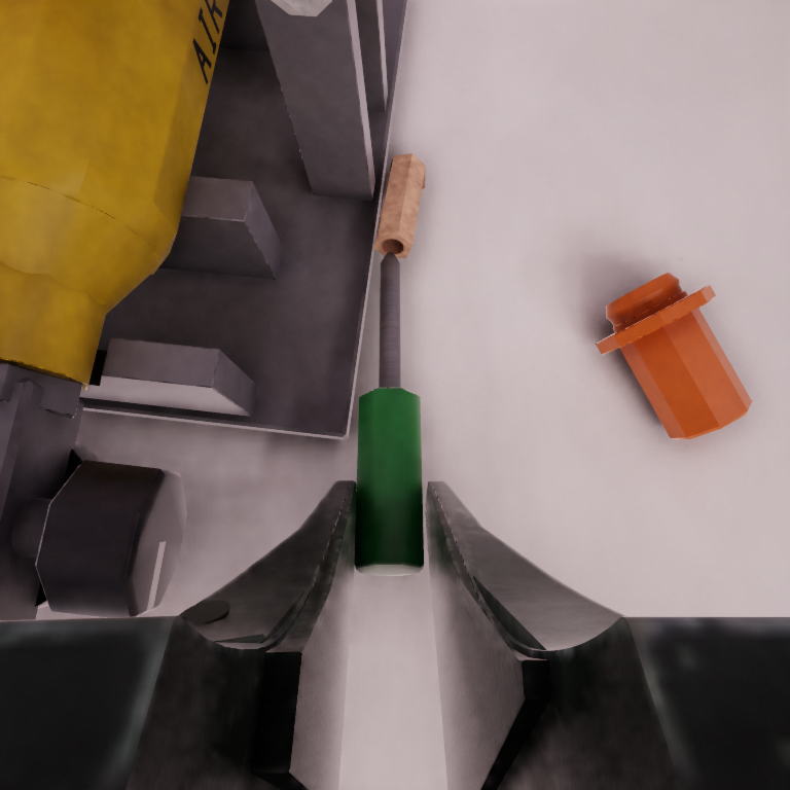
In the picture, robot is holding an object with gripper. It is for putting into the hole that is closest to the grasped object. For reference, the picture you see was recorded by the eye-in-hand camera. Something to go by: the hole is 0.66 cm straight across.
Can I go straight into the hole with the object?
Not yet. Tilt the object's rear end 8° left, pivoting on its leading end. Move the object 2 mm towards the camera. Then slide it straight in.

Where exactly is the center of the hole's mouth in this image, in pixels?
(392, 246)

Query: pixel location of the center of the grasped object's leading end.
(390, 254)

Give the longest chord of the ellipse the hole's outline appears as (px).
22

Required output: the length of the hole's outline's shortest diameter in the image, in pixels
14

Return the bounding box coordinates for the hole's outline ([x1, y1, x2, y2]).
[382, 239, 403, 254]

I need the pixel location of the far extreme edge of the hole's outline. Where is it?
(391, 253)

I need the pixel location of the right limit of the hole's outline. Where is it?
(403, 248)

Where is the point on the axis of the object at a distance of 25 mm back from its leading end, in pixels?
(390, 322)

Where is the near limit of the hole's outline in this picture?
(394, 239)

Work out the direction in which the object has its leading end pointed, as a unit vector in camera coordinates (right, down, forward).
[0.00, -0.89, 0.45]

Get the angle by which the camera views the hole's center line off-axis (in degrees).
50

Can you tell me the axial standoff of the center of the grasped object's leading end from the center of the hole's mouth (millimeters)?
1

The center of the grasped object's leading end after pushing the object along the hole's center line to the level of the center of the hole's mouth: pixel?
(390, 250)

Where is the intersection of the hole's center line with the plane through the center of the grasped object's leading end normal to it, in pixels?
(392, 250)
